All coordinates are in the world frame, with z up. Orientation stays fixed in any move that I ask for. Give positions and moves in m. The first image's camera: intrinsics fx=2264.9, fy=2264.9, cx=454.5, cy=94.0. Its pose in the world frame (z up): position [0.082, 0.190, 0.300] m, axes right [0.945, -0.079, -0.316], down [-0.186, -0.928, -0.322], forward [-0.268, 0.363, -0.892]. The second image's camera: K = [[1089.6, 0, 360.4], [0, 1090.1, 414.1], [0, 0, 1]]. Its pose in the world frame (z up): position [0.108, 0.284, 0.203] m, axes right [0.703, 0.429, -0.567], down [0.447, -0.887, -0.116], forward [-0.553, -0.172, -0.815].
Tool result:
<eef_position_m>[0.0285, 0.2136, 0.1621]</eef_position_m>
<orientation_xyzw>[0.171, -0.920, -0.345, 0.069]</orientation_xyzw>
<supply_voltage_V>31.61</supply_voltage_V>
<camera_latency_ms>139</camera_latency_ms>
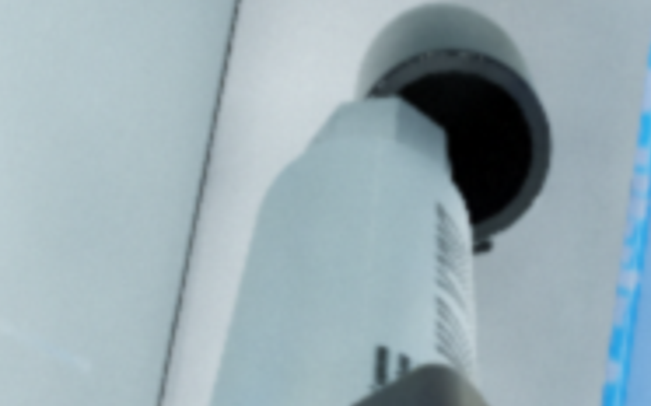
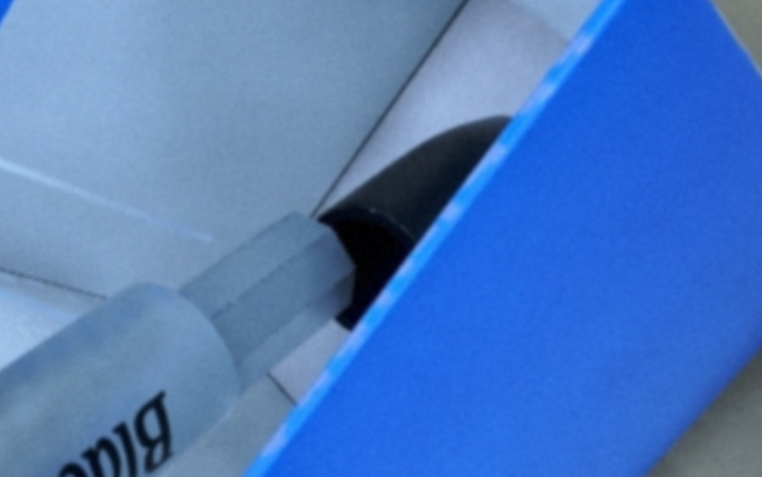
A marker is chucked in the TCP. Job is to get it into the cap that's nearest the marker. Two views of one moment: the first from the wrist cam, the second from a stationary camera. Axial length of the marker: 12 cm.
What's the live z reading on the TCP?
0.1621

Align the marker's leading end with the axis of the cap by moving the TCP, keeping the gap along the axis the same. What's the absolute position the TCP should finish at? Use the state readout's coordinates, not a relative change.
[0.0363, 0.2140, 0.1599]
